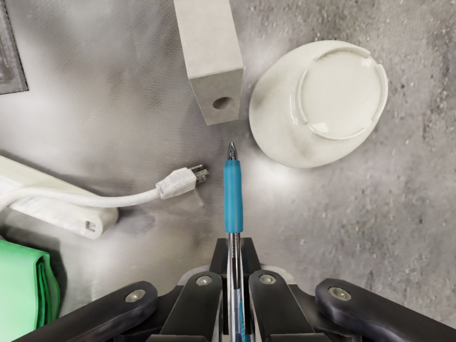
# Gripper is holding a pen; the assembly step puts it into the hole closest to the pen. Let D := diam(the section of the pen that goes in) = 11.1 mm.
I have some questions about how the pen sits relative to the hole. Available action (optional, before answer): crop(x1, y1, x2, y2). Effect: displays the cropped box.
crop(120, 70, 300, 250)
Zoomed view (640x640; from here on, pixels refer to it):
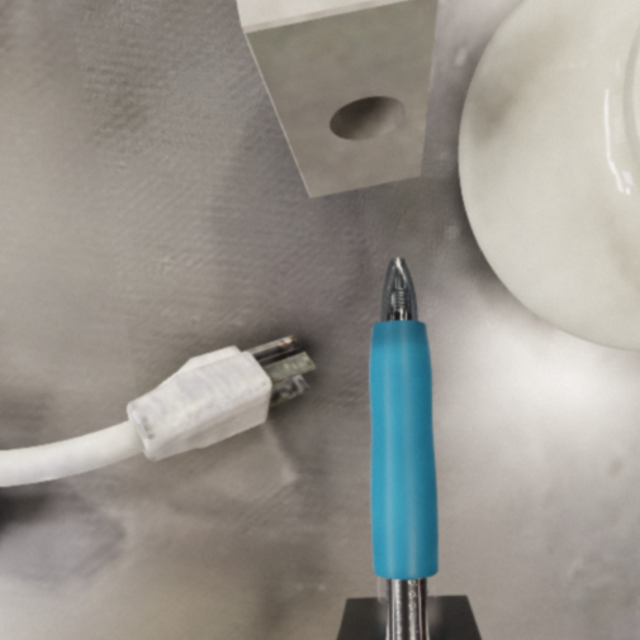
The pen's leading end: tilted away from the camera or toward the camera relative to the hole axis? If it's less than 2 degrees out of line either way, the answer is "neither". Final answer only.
away
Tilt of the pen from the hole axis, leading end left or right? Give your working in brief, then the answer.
Leading end at (397, 260)
50 mm back along its center line: (406, 545)
If it were straight, that would be at (454, 536)
The difference has a component of 48.5 px left
At about 5.87 px/mm, that's 48.5 / 5.87 = 8.3 mm
Its rear end leans asin(8.3 / 50) = 10° that way, so its leading end points right
Final answer: right
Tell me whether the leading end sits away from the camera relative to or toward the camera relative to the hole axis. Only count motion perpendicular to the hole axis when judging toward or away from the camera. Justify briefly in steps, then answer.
Leading end at (397, 260), hole at (368, 119)
Gap along the axis ≈ 29.0 mm
Pushed straight in, it lands at (366, 111)
Its miss has a component of 8.5 px toward the camera
Scale that way ≈ 2.79 px/mm
Offset = 8.5 / 2.79 = 3.0 mm
Final answer: toward
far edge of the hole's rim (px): (371, 138)
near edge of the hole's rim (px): (363, 98)
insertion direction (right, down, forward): [-0.20, -0.98, 0.10]
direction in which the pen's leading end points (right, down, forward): [-0.03, -0.99, 0.16]
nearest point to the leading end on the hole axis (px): (398, 264)
